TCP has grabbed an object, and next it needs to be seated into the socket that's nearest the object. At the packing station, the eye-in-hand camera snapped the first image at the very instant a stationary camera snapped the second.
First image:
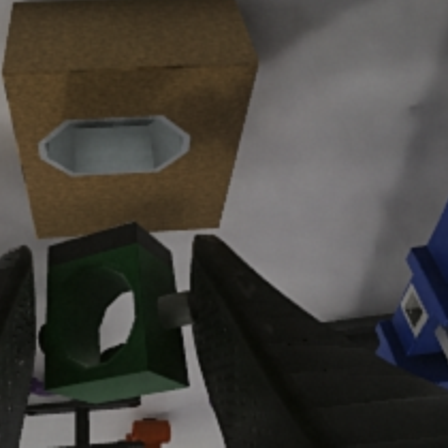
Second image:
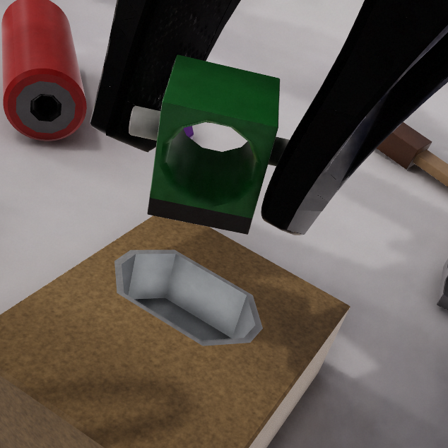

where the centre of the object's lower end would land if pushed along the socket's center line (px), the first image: [106, 148]
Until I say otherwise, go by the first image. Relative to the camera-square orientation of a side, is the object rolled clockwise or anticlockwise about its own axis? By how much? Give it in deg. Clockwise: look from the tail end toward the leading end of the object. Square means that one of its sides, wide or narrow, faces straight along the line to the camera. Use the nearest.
anticlockwise, 27°
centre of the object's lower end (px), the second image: [202, 197]
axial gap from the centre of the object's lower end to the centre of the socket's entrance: 28 mm
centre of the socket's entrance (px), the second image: [187, 294]
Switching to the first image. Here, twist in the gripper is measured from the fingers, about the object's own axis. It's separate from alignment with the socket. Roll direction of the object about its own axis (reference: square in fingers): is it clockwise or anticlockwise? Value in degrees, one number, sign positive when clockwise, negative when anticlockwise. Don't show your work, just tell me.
-28
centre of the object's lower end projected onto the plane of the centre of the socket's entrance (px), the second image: [179, 289]
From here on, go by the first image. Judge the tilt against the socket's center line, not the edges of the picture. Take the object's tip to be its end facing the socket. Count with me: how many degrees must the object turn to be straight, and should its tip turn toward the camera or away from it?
5 degrees, away from the camera.
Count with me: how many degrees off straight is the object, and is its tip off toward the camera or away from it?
5 degrees, toward the camera.
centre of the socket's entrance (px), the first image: [114, 147]
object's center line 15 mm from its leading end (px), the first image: [115, 319]
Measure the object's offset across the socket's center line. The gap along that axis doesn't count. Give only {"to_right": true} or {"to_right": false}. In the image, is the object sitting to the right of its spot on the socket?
{"to_right": false}
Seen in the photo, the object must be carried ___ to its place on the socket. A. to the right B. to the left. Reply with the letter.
A
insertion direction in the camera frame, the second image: [-0.26, 0.75, 0.61]
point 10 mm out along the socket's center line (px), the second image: [195, 264]
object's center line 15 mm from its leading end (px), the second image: [214, 141]
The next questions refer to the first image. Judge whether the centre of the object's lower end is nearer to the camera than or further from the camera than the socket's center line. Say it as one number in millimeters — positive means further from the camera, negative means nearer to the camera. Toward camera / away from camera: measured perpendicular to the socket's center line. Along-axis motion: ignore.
0
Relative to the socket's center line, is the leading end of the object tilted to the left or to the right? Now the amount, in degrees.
0°
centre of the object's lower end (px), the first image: [111, 247]
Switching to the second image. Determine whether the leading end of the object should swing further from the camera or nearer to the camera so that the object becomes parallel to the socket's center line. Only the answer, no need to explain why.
nearer
